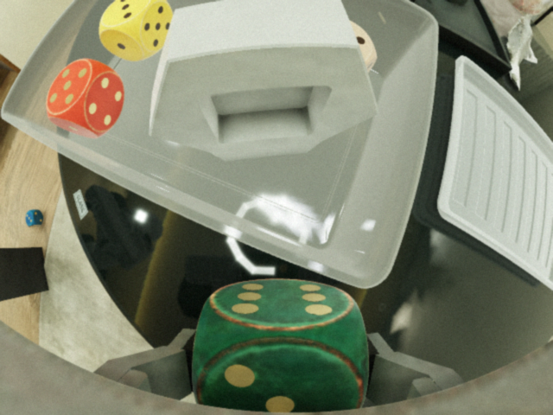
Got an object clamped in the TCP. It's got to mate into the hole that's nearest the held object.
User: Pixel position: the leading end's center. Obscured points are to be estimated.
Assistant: x=281, y=297

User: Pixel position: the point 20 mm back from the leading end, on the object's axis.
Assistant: x=280, y=348

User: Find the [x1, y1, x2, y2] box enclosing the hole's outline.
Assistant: [194, 85, 334, 144]

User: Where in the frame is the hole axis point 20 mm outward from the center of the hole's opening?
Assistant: x=269, y=159

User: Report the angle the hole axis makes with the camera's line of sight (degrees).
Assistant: 64

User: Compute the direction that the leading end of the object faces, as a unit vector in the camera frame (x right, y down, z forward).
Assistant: [0.02, -1.00, 0.01]

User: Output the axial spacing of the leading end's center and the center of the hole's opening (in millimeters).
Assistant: 73.5

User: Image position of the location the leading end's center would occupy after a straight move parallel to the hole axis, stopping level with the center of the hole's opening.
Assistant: x=259, y=90

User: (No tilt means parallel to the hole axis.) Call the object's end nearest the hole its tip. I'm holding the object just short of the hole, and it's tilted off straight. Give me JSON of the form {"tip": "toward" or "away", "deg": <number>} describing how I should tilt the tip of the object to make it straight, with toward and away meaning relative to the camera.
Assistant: {"tip": "away", "deg": 5}

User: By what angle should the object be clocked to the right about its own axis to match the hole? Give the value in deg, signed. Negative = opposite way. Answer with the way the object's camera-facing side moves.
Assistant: +3

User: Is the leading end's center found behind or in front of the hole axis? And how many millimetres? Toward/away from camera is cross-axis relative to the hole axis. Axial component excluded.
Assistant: 25.8 mm in front

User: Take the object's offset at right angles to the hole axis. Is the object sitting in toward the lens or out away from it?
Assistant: in

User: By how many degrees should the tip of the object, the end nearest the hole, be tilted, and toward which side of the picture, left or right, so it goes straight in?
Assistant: 7° to the left

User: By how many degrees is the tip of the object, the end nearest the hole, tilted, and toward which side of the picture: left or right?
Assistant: 7° to the right

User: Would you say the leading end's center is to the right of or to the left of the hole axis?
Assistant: Left
